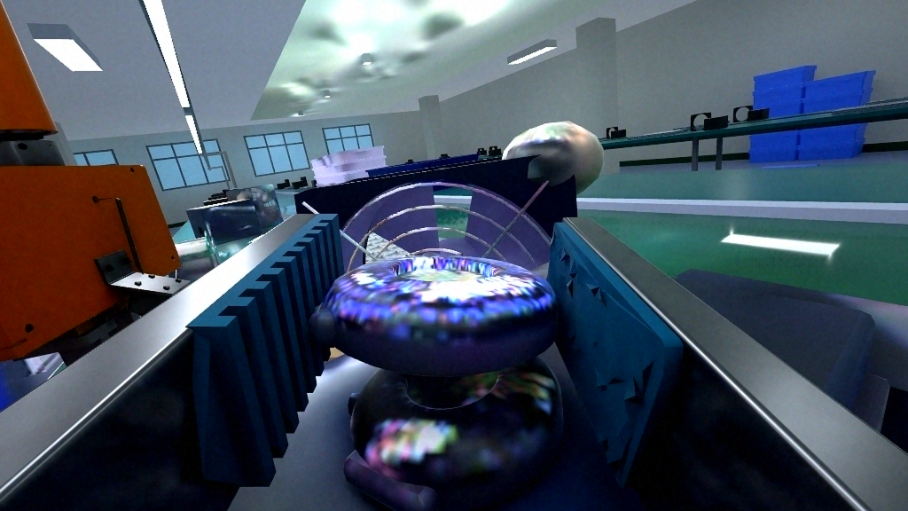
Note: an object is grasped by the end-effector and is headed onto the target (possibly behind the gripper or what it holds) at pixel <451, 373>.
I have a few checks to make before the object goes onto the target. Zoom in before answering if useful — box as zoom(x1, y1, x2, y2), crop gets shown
zoom(260, 131, 640, 511)
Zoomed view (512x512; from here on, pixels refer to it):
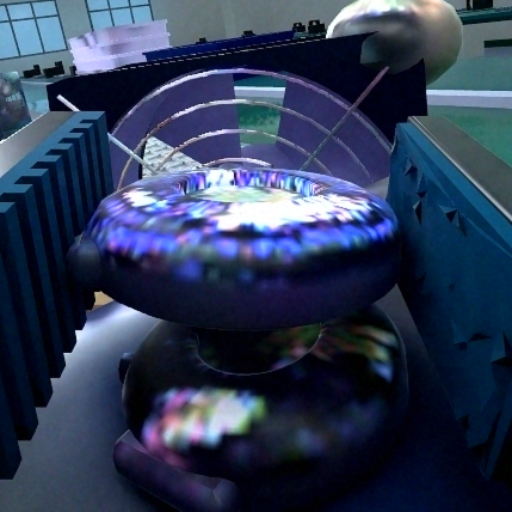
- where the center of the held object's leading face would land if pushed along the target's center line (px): [257, 328]
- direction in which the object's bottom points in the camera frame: [-0.02, 0.98, 0.18]
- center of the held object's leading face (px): [245, 261]

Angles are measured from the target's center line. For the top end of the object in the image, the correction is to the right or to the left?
left

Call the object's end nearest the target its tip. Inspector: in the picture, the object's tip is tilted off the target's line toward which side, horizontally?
Left
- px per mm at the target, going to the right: 6.3
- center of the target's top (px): [257, 327]
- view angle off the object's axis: 68.6°
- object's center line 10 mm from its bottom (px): [246, 197]

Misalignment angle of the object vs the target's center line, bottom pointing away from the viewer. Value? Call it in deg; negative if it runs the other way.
-4.6

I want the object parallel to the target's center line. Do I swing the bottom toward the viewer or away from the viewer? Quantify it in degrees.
4.6° away
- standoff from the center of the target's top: 11.8 mm
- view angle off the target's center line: 56.2°
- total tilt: 11.6°
